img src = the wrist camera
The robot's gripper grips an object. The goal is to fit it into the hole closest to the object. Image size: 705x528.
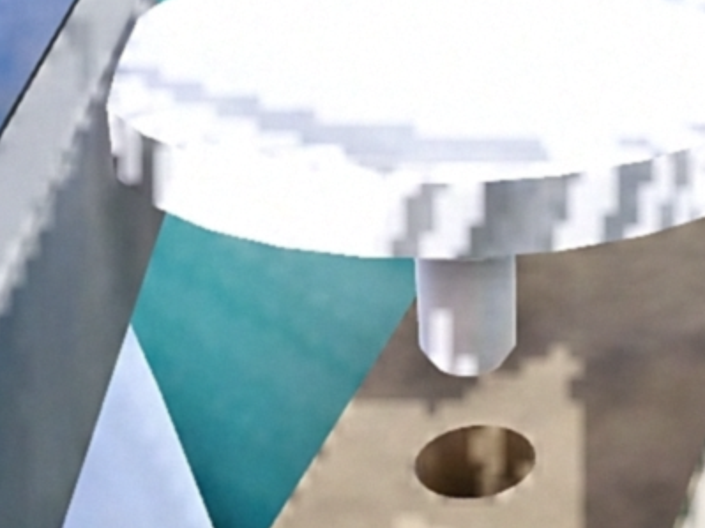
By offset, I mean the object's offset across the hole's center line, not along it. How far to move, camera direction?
1.8 mm toward the camera.

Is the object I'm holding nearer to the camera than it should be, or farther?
It's farther than it should be.

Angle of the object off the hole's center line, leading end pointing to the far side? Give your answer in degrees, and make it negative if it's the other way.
-5.0
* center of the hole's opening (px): (474, 460)
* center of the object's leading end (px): (468, 360)
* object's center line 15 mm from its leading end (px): (457, 65)
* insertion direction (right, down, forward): [0.15, 0.87, 0.47]
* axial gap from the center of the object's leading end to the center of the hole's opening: 4.6 mm
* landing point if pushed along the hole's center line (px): (479, 437)
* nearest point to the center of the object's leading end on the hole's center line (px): (463, 382)
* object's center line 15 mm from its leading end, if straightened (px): (428, 79)
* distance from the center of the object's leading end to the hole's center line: 1.9 mm
